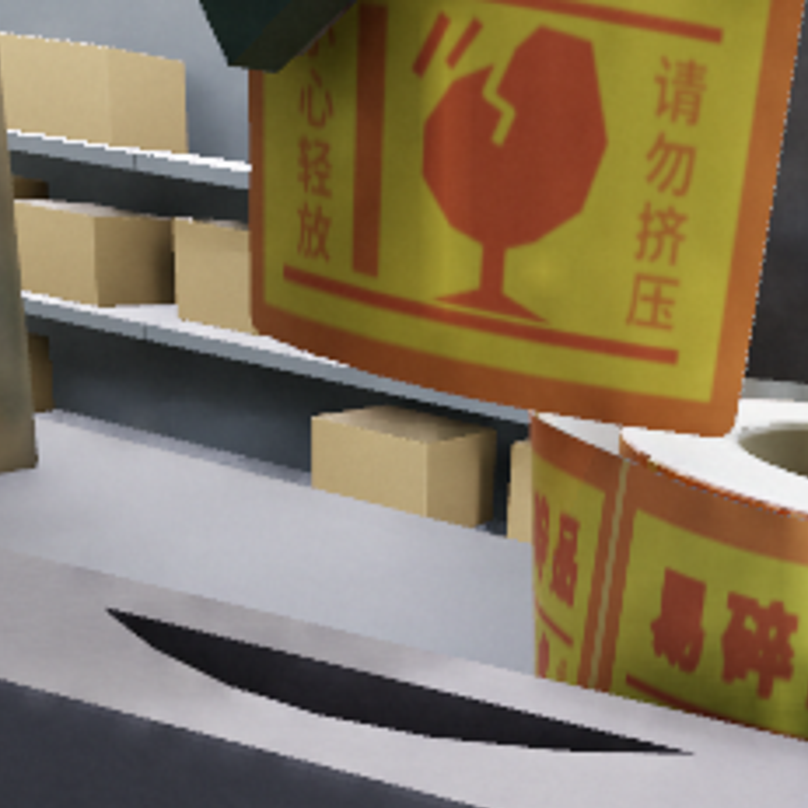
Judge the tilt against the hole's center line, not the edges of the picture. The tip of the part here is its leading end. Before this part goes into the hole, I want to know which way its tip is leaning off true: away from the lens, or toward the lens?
Away from the lens
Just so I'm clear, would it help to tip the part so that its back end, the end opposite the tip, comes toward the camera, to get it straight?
No
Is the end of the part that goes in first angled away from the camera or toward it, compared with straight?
away
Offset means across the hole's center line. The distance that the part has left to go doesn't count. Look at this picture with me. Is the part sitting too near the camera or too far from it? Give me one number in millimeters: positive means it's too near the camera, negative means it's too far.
-29 mm
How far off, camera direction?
29 mm too far from the camera.
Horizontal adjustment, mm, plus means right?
-8 mm
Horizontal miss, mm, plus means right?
8 mm
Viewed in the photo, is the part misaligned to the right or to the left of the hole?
Right
